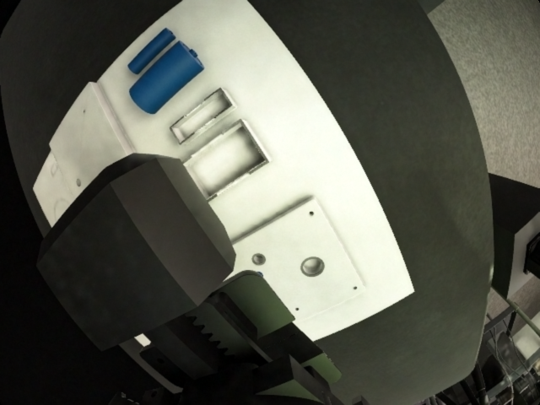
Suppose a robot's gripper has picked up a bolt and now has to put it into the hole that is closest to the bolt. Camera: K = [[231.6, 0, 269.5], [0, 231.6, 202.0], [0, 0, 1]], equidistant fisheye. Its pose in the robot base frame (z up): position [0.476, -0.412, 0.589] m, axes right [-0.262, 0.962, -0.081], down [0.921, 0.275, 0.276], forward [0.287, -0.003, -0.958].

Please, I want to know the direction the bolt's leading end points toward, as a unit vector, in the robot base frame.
[-0.01, 0.03, -1.00]
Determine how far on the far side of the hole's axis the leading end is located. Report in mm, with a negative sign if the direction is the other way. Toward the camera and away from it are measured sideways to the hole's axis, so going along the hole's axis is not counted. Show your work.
Leading end at [258, 275], hole at [258, 259]
Gap along the axis ≈ 30.2 mm
Pushed straight in, it lands at [262, 256]
Its miss has a component of 3.4 px towards the camera
Scale that way ≈ 0.95 px/mm
Offset = 3.4 / 0.95 = 3.6 mm
Answer: -3.6
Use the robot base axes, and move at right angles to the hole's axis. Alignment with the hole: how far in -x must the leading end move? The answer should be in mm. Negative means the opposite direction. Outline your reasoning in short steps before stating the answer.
Move right ≈ -2.6 mm, along [-0.05, 1.00, 0.00]
Move away from the camera ≈ 3.6 mm, along [1.00, 0.05, 0.00]
x: -2.6 × -0.05 + 3.6 × 1.0 = 3.7 mm
Answer: -3.7
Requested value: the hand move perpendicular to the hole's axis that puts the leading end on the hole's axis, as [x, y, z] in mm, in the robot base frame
[3.7, -2.4, 0.0]
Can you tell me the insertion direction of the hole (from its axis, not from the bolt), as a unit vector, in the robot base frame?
[0.00, 0.00, -1.00]
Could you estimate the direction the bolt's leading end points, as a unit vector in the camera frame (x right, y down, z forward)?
[0.11, -0.27, 0.96]
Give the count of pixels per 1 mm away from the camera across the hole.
0.9
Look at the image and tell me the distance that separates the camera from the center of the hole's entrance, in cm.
21.0 cm
